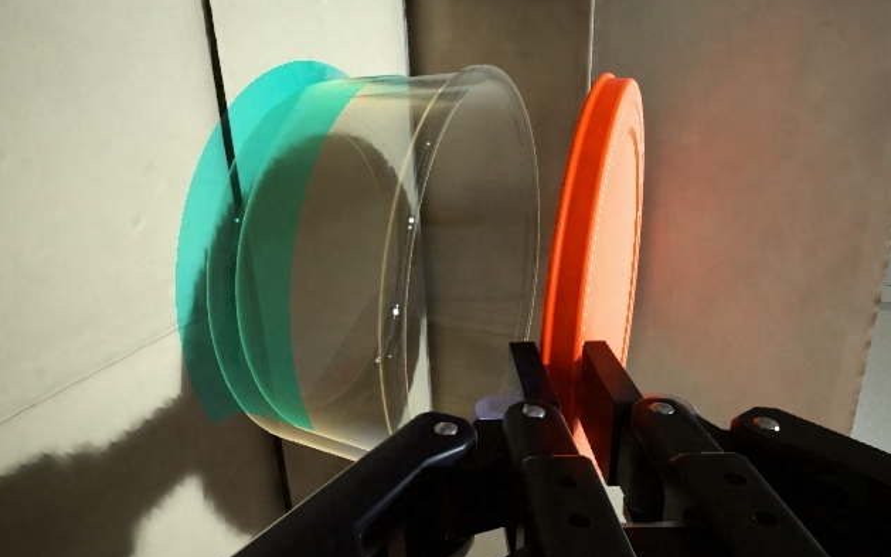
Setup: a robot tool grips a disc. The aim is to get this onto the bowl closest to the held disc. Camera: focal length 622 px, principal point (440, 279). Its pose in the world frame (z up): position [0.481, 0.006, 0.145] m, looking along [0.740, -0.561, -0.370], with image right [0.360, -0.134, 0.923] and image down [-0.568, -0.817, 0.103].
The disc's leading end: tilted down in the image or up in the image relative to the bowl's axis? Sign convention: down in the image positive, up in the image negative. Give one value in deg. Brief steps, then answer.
Leading end at (590, 299)
10 mm back along its center line: (617, 302)
If it were straight, that would be at (617, 302)
The difference has a component of 0.1 px down in the image
At about 2.74 px/mm, that's 0.1 / 2.74 = 0.0 mm
Its back end leans asin(0.0 / 10) = 0° that way
So: 0
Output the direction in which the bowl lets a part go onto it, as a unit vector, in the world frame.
[0.00, 0.00, -1.00]
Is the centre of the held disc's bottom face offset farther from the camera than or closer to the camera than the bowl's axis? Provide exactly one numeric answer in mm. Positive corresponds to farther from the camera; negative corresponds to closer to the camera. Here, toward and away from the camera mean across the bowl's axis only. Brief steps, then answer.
Leading end at (590, 299), bowl at (490, 282)
Gap along the axis ≈ 33.1 mm
Pushed straight on, it lands at (504, 289)
Its miss has a component of 14.9 px farther from the camera
Scale that way ≈ 0.75 px/mm
Offset = 14.9 / 0.75 = 19.9 mm
So: 19.9
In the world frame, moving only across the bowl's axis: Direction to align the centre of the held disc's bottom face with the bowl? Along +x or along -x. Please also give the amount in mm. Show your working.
Move down in the image ≈ -2.2 mm, along [-0.61, -0.80, 0.00]
Move farther from the camera ≈ -19.8 mm, along [0.80, -0.61, 0.00]
x: -2.2 × -0.61 + -19.8 × 0.8 = -14.5 mm
So: -x, 14.5 mm
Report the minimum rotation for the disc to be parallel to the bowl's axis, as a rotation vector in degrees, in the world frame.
[0, 0, 0]
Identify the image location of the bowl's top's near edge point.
(403, 271)
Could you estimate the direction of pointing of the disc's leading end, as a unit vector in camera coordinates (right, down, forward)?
[-0.92, -0.11, 0.37]
